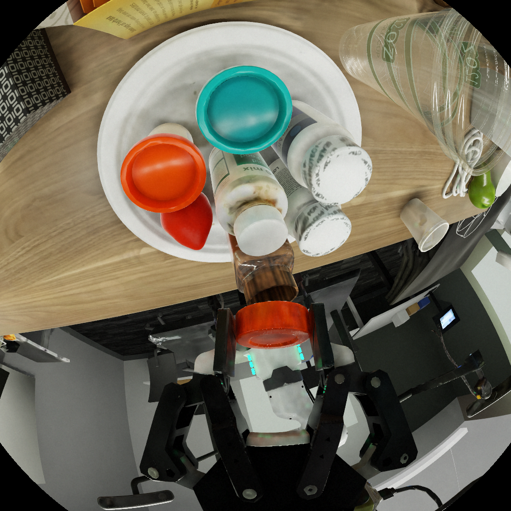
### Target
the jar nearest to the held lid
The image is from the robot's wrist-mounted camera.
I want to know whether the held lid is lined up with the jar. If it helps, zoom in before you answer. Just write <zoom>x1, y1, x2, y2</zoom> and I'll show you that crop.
<zoom>210, 250, 330, 370</zoom>
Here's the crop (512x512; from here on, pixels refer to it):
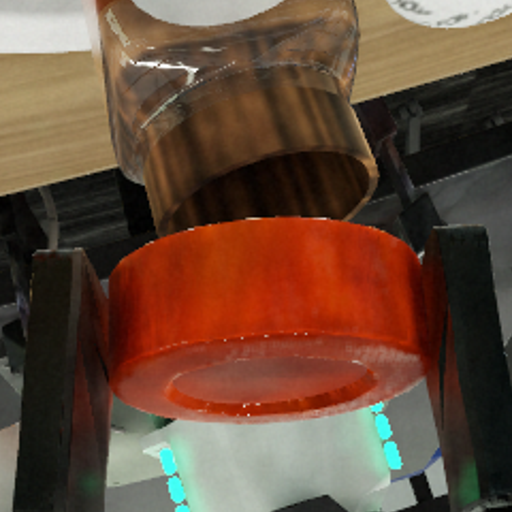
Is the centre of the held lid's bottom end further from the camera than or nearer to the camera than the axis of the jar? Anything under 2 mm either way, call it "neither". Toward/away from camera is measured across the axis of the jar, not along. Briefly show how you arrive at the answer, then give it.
Leading end at x=264, y=285, jar at x=270, y=211
Gap along the axis ≈ 16.6 mm
Pushed straight on, it lands at x=233, y=186
Its miss has a component of 34.7 px nearer to the camera
Scale that way ≈ 2.88 px/mm
Offset = 34.7 / 2.88 = 12.0 mm
=> Nearer
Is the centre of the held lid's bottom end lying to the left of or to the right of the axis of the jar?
Left
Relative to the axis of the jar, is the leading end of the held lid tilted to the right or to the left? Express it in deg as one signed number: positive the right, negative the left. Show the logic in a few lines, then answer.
Leading end at x=264, y=285
10 mm back along its center line: x=268, y=352
If it were straight, that would be at x=285, y=349
The difference has a component of 16.5 px to the left
At about 7.37 px/mm, that's 16.5 / 7.37 = 2.2 mm
Its back end leans asin(2.2 / 10) = 13° that way, so its leading end points to the right
=> 13
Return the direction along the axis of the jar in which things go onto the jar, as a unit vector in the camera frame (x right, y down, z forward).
[-0.25, -0.75, 0.61]
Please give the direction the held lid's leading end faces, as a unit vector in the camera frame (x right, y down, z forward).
[-0.02, -0.78, 0.62]
